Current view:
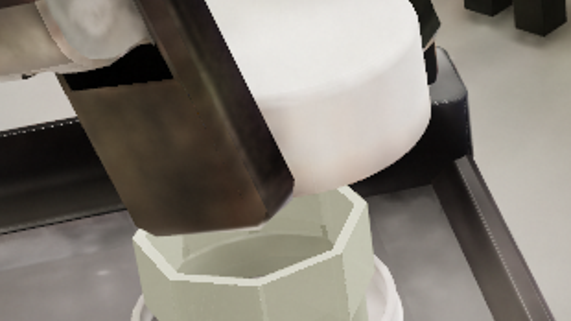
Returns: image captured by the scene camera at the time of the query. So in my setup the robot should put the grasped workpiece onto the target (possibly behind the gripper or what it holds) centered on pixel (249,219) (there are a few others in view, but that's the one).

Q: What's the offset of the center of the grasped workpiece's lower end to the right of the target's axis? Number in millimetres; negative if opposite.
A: 7.2

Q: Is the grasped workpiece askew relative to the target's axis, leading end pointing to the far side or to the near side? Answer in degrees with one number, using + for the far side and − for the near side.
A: 1

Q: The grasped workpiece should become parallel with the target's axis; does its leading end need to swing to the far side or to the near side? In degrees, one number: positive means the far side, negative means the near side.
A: -1

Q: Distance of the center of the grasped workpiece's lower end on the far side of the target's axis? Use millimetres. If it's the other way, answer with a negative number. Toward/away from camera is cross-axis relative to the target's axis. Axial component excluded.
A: 7.0

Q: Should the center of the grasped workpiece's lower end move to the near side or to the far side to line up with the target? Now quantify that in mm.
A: 7.0 mm to the near side

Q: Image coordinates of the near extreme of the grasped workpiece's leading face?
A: [307, 198]

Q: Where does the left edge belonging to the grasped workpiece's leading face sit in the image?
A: [156, 146]

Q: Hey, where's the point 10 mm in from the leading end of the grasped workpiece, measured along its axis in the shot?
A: [283, 54]

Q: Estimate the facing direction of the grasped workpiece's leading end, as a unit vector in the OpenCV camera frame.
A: [0.10, 0.86, 0.50]

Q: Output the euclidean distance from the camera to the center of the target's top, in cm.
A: 23.7 cm

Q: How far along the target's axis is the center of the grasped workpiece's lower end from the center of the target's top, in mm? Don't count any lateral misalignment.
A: 8.6 mm

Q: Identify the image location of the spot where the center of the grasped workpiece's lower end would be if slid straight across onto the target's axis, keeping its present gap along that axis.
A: [240, 161]

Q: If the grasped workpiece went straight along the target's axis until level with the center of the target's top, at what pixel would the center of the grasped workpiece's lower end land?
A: [302, 182]

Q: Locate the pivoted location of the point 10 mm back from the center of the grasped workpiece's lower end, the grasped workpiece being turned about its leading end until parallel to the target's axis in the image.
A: [283, 54]
